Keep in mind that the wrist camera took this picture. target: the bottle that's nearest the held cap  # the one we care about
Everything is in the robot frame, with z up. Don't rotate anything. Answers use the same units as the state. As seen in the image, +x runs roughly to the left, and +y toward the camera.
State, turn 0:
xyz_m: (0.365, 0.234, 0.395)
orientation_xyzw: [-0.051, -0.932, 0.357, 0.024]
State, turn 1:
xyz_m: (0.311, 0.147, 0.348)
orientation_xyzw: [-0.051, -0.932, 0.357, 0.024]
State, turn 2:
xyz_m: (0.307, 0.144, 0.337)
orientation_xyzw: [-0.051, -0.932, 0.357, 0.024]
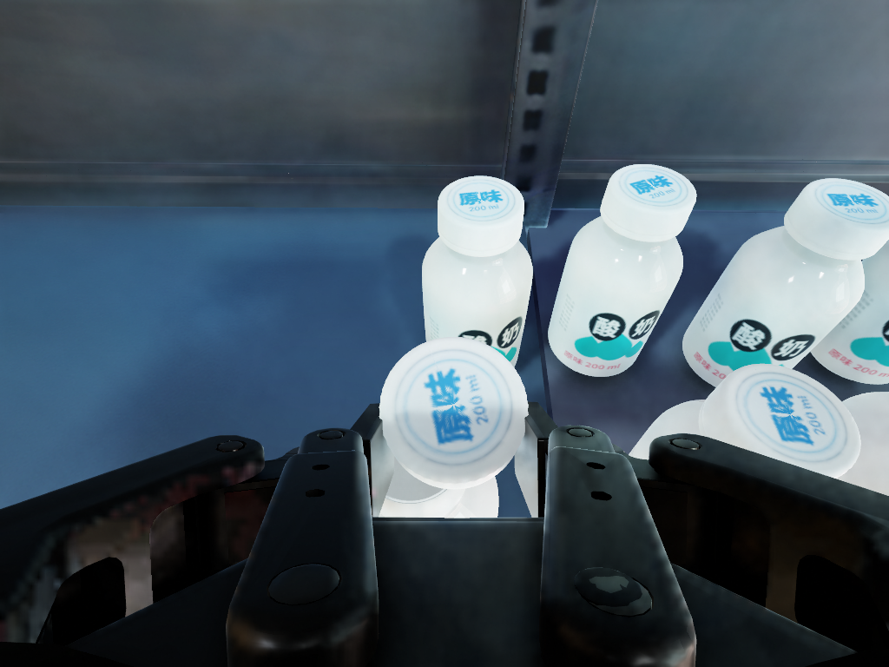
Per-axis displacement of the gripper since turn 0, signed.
(-0.058, -0.090, -0.058)
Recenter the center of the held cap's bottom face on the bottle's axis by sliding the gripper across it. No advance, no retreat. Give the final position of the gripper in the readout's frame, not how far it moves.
(0.320, 0.149, 0.337)
